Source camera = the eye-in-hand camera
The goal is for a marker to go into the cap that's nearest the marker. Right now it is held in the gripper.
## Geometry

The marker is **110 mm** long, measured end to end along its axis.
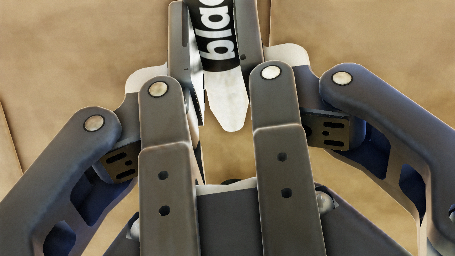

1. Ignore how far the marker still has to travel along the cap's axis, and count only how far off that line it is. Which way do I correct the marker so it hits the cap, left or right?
right

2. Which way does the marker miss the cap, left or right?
left

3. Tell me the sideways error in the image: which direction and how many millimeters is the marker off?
Left, 2.5 mm

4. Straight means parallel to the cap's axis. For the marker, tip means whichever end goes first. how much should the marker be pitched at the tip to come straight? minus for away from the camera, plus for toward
+2°

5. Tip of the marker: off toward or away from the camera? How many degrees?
Away, 2°

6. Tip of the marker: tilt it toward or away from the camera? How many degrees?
Toward, 2°

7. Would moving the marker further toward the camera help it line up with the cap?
Yes

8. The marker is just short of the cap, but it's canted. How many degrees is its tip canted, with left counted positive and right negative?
-10°

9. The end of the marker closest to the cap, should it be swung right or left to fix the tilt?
It should be swung left.

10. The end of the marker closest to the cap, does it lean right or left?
It leans right.
